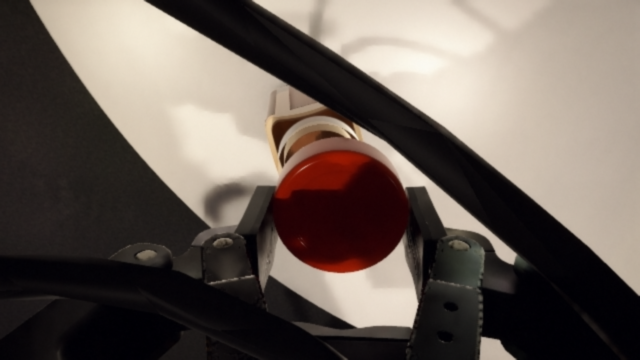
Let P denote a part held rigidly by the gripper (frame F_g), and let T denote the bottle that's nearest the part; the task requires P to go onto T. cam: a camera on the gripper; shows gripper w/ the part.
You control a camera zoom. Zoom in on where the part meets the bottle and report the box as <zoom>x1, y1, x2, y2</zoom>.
<zoom>240, 70, 440, 270</zoom>
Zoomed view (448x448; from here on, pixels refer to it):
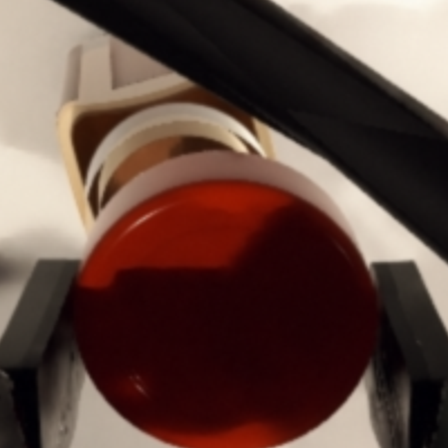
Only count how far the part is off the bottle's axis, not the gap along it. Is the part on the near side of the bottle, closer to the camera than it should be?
Yes
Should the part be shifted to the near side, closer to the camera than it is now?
No
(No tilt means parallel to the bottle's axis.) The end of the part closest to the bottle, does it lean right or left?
It leans right.
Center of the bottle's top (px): (185, 219)
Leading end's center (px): (221, 285)
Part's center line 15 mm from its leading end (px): (224, 328)
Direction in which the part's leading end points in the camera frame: [0.01, -0.37, 0.93]
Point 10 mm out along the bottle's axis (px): (189, 238)
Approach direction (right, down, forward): [-0.06, -0.36, 0.93]
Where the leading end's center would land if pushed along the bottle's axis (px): (202, 210)
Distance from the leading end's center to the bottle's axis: 3.6 mm
